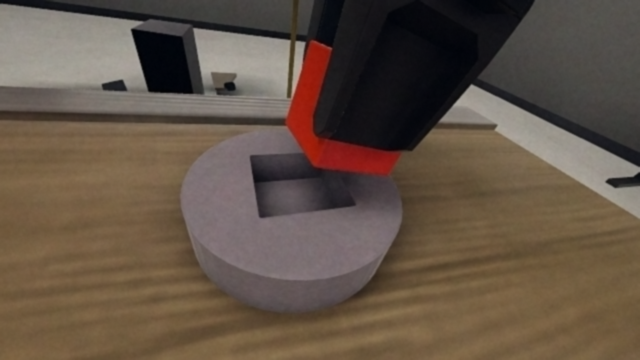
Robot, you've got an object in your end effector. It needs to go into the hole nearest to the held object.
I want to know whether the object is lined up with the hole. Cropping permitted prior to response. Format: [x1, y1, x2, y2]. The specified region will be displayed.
[200, 40, 480, 320]
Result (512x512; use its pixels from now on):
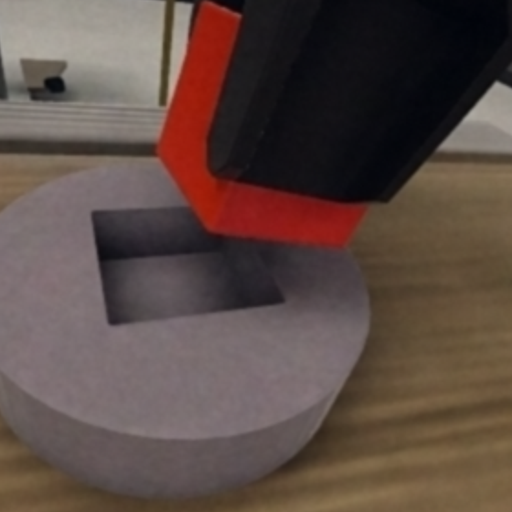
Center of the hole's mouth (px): [181, 253]
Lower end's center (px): [245, 199]
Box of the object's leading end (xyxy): [153, 153, 344, 250]
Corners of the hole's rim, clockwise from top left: [90, 210], [230, 204], [287, 303], [108, 326]
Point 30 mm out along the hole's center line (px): [201, 96]
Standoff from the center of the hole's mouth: 9.9 mm
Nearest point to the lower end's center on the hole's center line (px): [187, 210]
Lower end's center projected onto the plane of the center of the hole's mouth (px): [236, 240]
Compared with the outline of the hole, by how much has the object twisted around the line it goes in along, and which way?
Anticlockwise, 4°.
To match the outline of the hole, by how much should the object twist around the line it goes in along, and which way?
Clockwise, 4°.
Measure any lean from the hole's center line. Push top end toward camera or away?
toward
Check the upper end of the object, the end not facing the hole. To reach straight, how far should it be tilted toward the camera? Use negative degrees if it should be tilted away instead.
10°
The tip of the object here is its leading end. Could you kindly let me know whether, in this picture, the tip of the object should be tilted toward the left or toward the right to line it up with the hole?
The tip should be tilted toward the right.
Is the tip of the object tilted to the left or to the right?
The tip is tilted to the left.
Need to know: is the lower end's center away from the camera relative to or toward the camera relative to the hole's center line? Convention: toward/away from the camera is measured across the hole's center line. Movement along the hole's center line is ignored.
Away
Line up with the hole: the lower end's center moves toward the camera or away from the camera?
Toward
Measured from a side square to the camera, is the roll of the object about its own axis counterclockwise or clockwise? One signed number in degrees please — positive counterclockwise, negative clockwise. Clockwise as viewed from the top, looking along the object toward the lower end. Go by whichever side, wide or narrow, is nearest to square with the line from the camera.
36
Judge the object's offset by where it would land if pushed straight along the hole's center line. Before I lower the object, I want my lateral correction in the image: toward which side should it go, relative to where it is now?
The left.
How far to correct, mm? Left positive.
10.2 mm
